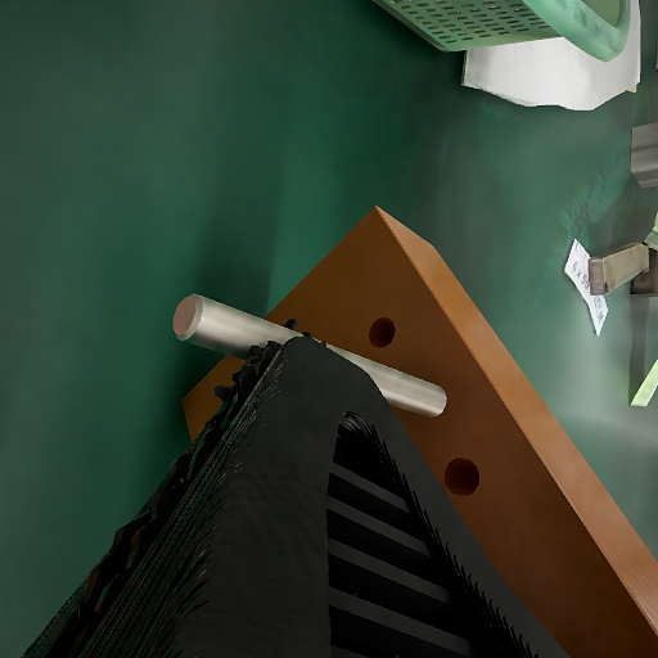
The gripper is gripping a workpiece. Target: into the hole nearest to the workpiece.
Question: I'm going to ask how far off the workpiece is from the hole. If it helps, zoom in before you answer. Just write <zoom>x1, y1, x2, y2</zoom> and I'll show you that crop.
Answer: <zoom>310, 250, 580, 520</zoom>
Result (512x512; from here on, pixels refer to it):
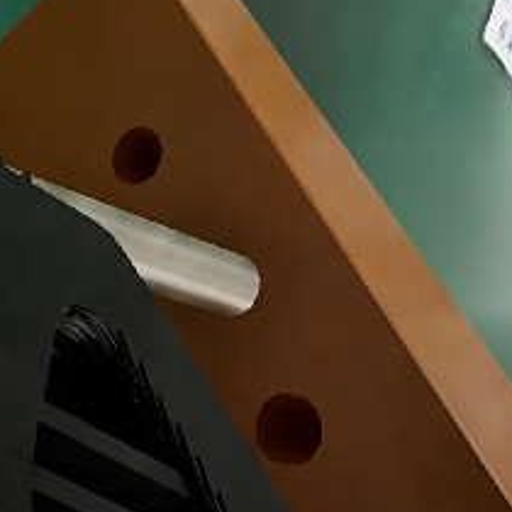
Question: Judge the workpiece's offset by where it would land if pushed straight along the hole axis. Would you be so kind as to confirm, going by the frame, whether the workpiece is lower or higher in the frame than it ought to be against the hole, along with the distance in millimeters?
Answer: Higher, 13 mm
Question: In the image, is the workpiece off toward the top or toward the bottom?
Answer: Top
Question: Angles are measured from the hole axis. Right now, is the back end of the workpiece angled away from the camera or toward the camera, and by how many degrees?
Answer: Away from the camera, 4 degrees
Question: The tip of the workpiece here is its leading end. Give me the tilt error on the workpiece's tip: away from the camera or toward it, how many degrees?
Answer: Toward the camera, 4°
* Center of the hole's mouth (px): [288, 429]
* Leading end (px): [236, 286]
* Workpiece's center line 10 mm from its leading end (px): [176, 265]
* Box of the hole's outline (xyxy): [255, 392, 321, 467]
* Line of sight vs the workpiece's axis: 36°
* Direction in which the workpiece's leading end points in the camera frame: [0.69, 0.28, 0.67]
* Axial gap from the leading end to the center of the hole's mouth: 17 mm
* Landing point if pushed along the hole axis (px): [314, 312]
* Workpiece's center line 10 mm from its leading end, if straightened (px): [181, 268]
